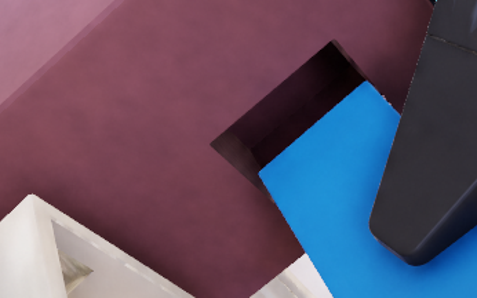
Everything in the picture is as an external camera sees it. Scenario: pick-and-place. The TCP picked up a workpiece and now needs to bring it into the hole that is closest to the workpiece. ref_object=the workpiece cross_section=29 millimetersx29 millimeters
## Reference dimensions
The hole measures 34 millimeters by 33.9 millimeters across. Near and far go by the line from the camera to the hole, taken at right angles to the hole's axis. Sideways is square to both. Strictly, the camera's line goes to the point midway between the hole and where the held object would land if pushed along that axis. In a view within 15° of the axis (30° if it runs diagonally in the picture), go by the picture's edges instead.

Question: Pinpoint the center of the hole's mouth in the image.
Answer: [313, 136]

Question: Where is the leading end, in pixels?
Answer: [347, 162]

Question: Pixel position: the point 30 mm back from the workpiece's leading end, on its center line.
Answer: [422, 259]

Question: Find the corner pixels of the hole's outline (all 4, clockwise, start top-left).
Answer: [208, 144], [334, 37], [411, 128], [294, 221]

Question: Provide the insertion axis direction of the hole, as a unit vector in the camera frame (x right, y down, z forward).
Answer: [-0.23, -0.50, 0.84]

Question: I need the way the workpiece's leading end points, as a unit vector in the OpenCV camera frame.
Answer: [-0.23, -0.50, 0.84]

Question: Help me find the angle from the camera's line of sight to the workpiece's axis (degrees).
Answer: 46°

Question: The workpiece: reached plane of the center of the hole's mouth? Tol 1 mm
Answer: No

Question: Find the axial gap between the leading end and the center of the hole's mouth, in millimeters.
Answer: 8.2 mm

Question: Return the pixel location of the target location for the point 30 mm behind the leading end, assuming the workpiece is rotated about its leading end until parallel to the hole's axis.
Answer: [422, 259]

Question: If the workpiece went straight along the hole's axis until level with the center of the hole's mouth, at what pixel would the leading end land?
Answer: [330, 140]

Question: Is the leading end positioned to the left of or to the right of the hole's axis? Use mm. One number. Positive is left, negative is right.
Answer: -2.4

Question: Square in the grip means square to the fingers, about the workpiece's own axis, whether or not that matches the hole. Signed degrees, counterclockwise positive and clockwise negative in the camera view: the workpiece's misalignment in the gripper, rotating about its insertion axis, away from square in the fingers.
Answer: 6°

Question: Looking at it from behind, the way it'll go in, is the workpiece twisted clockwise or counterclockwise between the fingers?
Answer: counterclockwise

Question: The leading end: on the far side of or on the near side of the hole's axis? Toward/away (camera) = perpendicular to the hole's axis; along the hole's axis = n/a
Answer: Far side

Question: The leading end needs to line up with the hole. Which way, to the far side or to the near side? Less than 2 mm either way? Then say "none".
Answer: Near side

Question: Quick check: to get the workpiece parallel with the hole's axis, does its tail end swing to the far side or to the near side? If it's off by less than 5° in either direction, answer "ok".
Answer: ok

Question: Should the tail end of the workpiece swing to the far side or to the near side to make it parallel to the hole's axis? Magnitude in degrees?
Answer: 0°
